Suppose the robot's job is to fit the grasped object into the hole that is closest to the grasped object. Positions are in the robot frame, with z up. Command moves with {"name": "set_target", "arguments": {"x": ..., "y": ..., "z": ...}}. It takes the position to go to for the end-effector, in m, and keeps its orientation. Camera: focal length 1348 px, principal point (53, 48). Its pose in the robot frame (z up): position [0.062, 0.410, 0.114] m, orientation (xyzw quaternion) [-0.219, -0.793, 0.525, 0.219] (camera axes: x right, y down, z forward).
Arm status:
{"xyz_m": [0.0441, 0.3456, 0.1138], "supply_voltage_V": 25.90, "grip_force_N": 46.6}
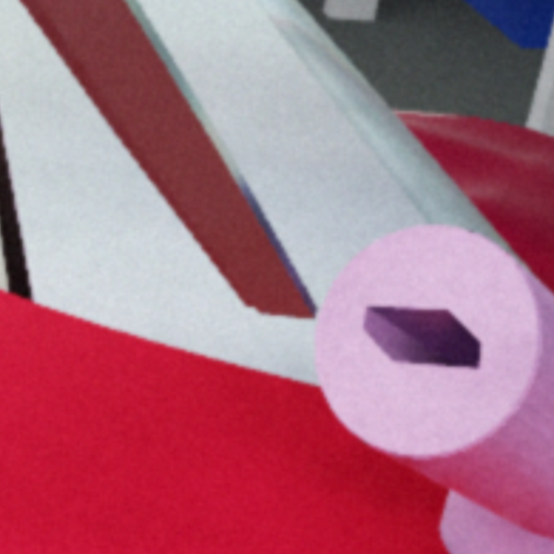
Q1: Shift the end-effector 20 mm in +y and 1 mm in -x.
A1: {"name": "set_target", "arguments": {"x": 0.0431, "y": 0.3656, "z": 0.1138}}
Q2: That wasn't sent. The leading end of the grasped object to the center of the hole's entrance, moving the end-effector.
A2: {"name": "set_target", "arguments": {"x": 0.0218, "y": 0.3445, "z": 0.1042}}
